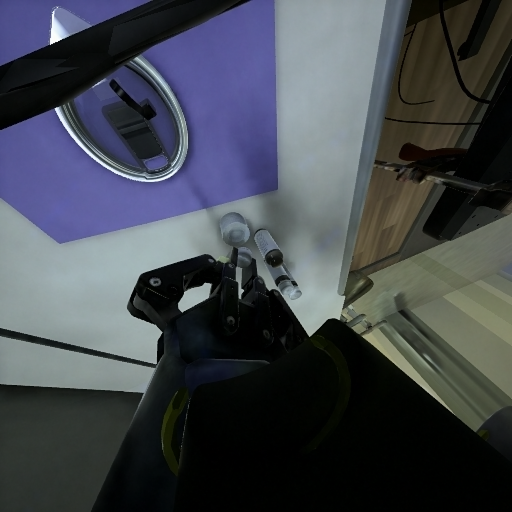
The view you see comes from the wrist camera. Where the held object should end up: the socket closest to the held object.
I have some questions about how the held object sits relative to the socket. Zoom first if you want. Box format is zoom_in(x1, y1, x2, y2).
zoom_in(180, 200, 280, 300)
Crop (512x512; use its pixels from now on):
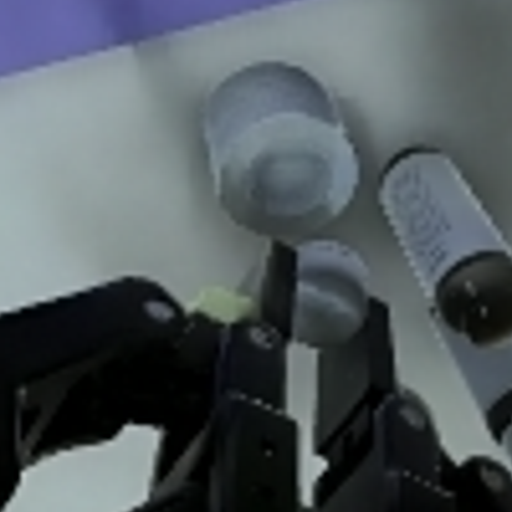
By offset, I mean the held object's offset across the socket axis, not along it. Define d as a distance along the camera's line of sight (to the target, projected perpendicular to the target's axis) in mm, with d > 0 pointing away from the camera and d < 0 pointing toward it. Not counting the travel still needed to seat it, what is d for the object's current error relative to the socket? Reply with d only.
10.3
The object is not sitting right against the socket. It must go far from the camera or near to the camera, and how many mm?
Near to the camera, by 10.3 mm.
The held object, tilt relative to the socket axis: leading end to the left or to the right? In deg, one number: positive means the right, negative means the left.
12
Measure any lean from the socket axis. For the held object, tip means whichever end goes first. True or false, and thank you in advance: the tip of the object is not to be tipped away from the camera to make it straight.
True
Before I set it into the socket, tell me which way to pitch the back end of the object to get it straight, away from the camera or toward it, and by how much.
Away from the camera by 12°
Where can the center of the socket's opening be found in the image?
(289, 180)
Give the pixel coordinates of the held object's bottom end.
(323, 279)
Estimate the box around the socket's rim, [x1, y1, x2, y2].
[245, 141, 332, 216]
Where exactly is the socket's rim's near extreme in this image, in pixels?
(276, 143)
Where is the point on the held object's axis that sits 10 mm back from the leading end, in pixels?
(321, 303)
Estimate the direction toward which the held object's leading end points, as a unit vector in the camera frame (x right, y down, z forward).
[-0.04, -0.53, 0.85]
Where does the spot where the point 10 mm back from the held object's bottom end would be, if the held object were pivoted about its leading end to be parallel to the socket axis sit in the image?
(333, 307)
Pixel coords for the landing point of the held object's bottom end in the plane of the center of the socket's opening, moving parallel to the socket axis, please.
(298, 212)
